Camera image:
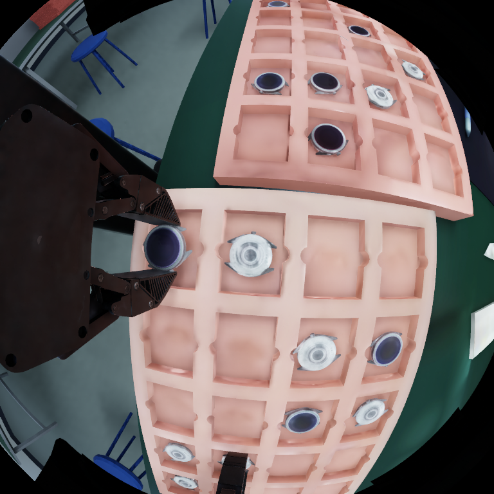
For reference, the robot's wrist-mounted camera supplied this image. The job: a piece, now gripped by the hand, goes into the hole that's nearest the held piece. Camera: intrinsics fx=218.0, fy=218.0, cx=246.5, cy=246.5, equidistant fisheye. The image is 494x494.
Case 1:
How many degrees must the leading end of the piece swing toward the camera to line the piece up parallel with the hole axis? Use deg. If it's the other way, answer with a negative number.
0

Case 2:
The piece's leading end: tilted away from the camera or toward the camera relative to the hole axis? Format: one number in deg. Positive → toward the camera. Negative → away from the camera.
0
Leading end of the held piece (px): (167, 248)
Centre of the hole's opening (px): (170, 248)
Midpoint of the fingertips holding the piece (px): (166, 247)
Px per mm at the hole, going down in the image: 1.0
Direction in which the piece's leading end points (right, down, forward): [0.10, 0.04, 0.99]
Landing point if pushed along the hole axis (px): (173, 248)
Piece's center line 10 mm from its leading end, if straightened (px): (162, 247)
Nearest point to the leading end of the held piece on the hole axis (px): (164, 247)
